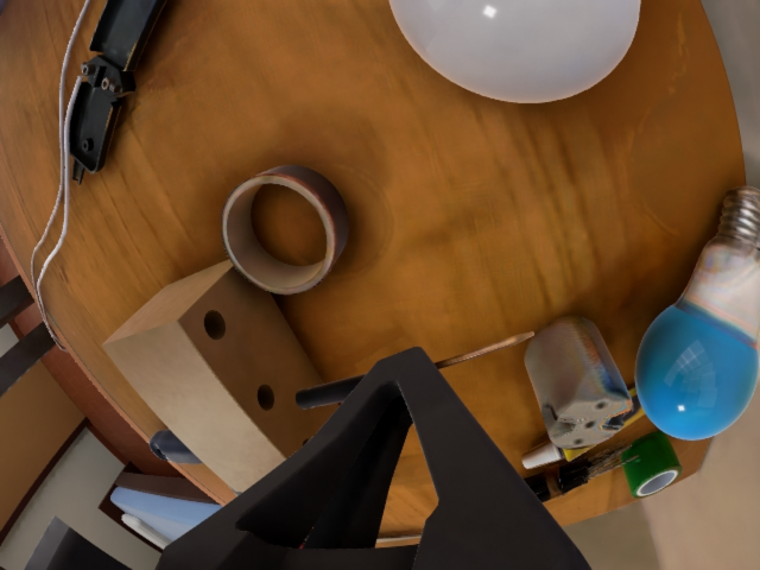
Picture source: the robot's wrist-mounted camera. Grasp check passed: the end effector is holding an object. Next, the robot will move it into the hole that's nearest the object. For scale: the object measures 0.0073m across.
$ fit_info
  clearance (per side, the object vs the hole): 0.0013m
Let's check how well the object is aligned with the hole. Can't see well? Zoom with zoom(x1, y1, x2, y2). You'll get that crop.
zoom(240, 280, 420, 460)
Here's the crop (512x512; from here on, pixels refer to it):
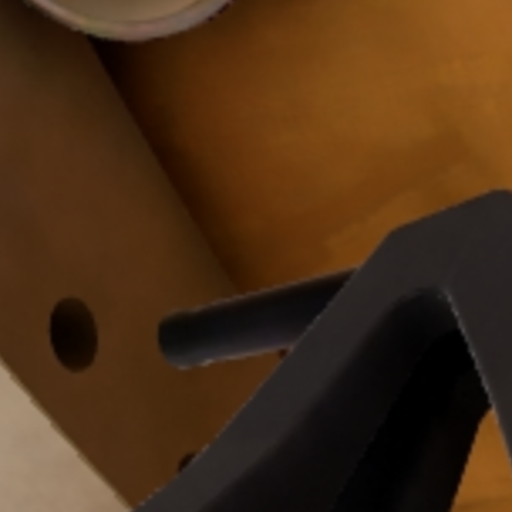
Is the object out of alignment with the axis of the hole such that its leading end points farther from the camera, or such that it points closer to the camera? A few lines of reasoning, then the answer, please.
If it were straight, the object would be seen about 57° from end-on
It's seen about 45° from end-on
Its back end leans 57 - 45 = 12° closer to the camera, so its leading end points farther from the camera
Answer: Farther
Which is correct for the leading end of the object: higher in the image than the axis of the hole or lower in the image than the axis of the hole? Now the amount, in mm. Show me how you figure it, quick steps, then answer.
Leading end at (175, 340), hole at (74, 334)
Gap along the axis ≈ 14.1 mm
Pushed straight in, it lands at (87, 349)
Its miss has a component of 16.1 px down in the image
Scale that way ≈ 7.64 px/mm
Offset = 16.1 / 7.64 = 2.1 mm
Answer: 2.1 mm lower
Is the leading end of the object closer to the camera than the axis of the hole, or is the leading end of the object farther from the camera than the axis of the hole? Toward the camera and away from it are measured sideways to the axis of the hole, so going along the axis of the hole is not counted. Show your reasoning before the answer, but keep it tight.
Leading end at (175, 340), hole at (74, 334)
Gap along the axis ≈ 14.1 mm
Pushed straight in, it lands at (87, 349)
Its miss has a component of 11.4 px farther from the camera
Scale that way ≈ 4.74 px/mm
Offset = 11.4 / 4.74 = 2.4 mm
Answer: Farther
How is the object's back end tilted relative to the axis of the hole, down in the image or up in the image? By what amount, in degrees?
4° up
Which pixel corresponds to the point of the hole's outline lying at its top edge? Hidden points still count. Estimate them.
(69, 296)
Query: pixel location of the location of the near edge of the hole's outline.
(49, 336)
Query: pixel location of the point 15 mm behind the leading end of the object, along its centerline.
(265, 320)
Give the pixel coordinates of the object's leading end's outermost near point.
(154, 343)
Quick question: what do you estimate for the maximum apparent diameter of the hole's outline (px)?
77
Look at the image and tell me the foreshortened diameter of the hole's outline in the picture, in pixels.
47
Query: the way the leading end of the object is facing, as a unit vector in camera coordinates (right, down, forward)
[-0.82, 0.35, 0.44]
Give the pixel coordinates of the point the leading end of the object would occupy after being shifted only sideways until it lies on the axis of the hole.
(162, 325)
